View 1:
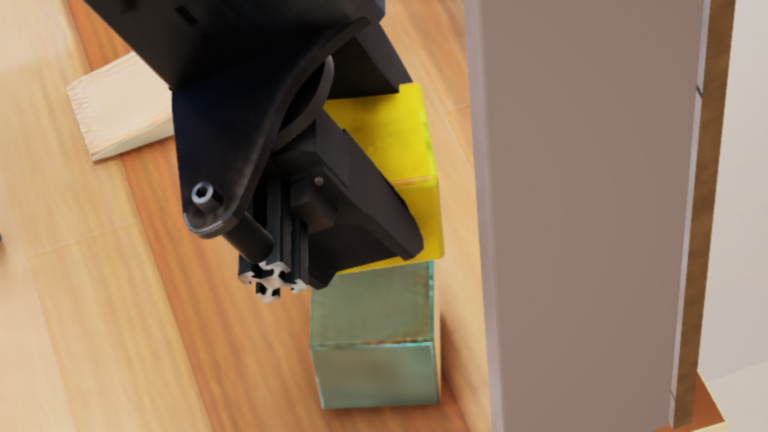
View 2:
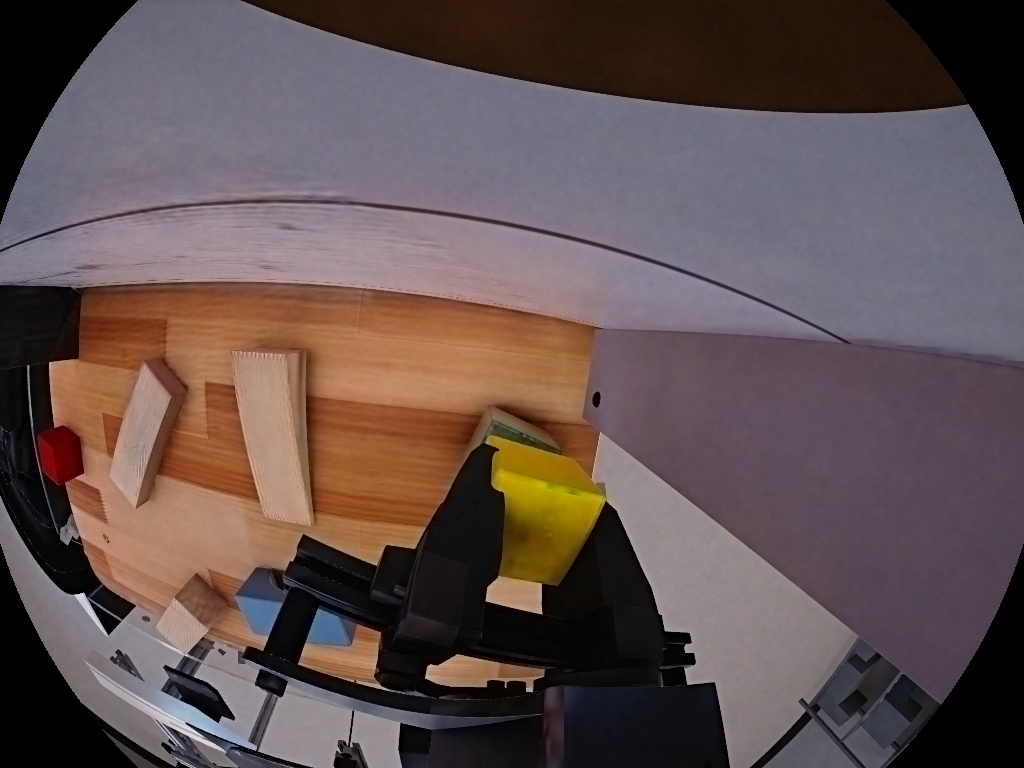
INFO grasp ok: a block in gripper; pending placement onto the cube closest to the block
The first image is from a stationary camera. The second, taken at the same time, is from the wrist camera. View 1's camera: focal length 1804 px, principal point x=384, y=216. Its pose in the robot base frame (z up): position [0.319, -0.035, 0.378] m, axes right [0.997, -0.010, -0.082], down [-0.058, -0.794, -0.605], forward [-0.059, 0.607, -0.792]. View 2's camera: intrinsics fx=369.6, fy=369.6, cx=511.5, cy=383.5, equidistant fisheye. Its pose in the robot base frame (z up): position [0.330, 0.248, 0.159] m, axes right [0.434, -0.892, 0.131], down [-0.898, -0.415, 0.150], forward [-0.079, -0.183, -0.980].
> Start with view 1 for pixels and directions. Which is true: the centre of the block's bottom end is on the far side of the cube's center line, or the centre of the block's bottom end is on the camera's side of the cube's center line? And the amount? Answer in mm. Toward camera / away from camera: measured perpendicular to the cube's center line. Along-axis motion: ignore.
far side, 2.6 mm
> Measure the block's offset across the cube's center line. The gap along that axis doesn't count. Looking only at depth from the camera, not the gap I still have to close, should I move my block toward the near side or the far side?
Toward the near side.
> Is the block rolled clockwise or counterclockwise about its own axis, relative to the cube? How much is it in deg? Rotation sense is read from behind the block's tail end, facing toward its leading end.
counterclockwise, 8 degrees
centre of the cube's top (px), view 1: x=371, y=291
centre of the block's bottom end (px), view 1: x=374, y=219
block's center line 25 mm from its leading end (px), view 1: x=364, y=149
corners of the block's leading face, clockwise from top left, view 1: x=304, y=179, x=428, y=161, x=446, y=260, x=317, y=280
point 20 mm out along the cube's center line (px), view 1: x=364, y=241
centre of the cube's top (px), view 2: x=512, y=470
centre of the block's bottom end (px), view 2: x=517, y=488
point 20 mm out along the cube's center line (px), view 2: x=520, y=492
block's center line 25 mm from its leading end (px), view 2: x=532, y=528
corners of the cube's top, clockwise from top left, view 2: x=493, y=419, x=564, y=451, x=529, y=515, x=459, y=487
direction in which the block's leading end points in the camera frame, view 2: [-0.13, -0.15, 0.98]
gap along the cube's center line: 24.1 mm
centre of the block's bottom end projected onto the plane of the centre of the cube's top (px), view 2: x=508, y=461
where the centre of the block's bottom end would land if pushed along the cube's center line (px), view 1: x=382, y=280
